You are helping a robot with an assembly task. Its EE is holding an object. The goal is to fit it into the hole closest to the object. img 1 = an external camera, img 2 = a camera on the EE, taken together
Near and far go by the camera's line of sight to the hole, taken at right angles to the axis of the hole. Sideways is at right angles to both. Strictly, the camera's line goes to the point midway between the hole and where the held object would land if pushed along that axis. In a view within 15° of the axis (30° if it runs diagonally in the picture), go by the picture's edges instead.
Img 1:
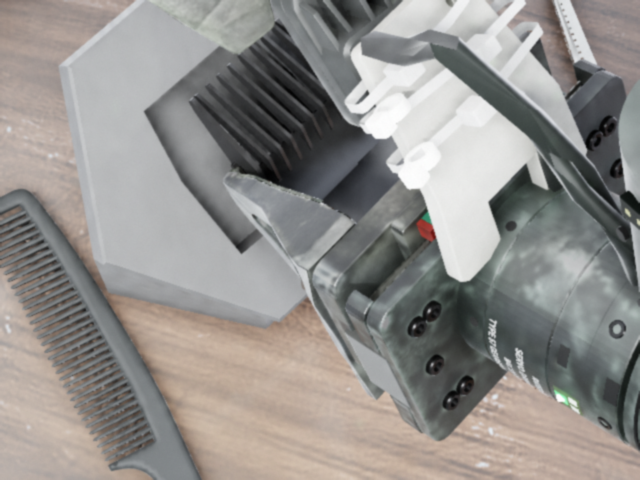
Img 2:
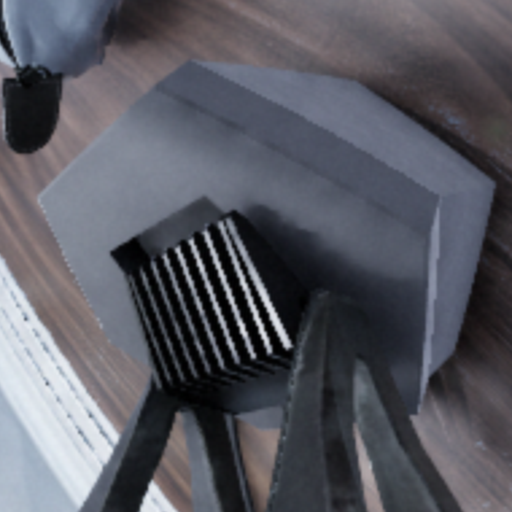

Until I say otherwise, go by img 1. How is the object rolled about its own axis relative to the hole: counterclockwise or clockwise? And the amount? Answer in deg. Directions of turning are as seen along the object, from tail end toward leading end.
1° counterclockwise
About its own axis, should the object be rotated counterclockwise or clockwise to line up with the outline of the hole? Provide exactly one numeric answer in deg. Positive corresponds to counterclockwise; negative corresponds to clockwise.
-1
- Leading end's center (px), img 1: x=283, y=122
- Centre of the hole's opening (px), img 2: x=221, y=305
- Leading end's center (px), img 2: x=245, y=318
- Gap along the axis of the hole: 5 mm
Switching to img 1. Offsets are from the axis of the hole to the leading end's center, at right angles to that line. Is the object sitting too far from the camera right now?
Yes
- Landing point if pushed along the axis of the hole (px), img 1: x=277, y=122
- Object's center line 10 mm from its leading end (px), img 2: x=230, y=345
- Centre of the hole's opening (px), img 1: x=249, y=135
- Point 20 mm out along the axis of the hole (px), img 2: x=186, y=360
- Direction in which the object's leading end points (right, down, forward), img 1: [-0.40, -0.02, 0.92]
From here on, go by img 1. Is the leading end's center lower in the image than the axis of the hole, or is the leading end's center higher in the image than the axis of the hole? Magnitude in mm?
5 mm higher
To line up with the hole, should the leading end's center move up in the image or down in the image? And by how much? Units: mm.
5 mm down
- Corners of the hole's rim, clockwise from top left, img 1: x=132, y=121, x=257, y=12, x=361, y=148, x=242, y=255
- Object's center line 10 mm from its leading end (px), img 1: x=295, y=121
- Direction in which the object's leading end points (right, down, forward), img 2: [0.36, -0.64, 0.68]
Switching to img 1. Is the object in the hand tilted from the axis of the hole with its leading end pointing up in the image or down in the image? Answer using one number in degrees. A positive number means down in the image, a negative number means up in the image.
6
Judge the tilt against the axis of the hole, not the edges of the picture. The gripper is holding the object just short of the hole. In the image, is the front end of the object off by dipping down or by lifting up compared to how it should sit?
down
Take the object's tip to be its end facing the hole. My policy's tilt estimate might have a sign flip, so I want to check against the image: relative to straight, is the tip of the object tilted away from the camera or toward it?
The tip is tilted toward the camera.
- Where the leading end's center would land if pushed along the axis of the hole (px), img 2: x=253, y=305
